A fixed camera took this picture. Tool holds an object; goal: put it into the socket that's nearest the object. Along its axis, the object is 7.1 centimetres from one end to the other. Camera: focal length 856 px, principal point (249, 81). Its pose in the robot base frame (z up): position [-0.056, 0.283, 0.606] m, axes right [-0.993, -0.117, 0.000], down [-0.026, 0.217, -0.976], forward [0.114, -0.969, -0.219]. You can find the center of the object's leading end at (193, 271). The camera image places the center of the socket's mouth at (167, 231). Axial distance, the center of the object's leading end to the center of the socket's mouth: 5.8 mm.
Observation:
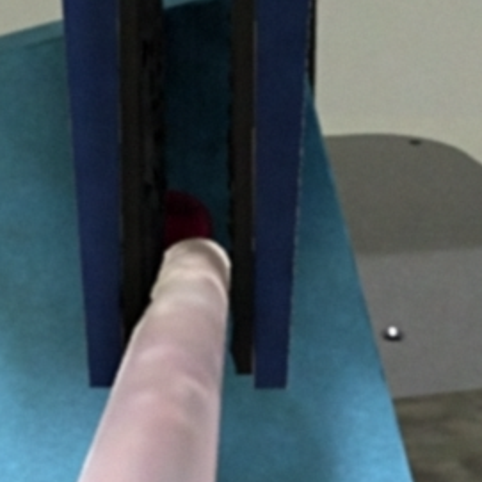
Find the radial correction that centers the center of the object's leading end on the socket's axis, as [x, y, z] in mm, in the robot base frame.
[4.2, 0.5, 3.6]

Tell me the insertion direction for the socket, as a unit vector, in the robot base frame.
[0.11, -0.99, 0.00]

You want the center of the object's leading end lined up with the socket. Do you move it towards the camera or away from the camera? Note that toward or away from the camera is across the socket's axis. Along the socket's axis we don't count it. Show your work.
Leading end at (193, 271), socket at (167, 231)
Gap along the axis ≈ 5.8 mm
Pushed straight in, it lands at (196, 254)
Its miss has a component of 16.6 px away from the camera
Scale that way ≈ 6.32 px/mm
Offset = 16.6 / 6.32 = 2.6 mm
=> towards

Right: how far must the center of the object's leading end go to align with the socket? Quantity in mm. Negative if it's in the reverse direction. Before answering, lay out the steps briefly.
Leading end at (193, 271), socket at (167, 231)
Gap along the axis ≈ 5.8 mm
Pushed straight in, it lands at (196, 254)
Its miss has a component of 33.5 px right
Scale that way ≈ 6.78 px/mm
Offset = 33.5 / 6.78 = 4.9 mm
=> -4.9

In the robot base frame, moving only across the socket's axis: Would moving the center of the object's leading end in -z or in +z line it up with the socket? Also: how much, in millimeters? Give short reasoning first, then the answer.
Move right ≈ -4.9 mm, along [-0.97, -0.10, -0.21]
Move away from the camera ≈ -2.6 mm, along [0.21, 0.02, -0.98]
z: -4.9 × -0.21 + -2.6 × -0.98 = 3.6 mm
=> +z, 3.6 mm

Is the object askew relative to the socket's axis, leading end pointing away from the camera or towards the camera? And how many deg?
away, 8°

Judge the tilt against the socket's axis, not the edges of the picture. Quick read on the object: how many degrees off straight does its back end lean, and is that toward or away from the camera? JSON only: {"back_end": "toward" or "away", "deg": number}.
{"back_end": "toward", "deg": 8}

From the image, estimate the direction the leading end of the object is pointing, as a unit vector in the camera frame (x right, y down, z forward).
[0.00, -0.07, 1.00]

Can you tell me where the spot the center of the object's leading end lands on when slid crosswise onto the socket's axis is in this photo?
(163, 247)
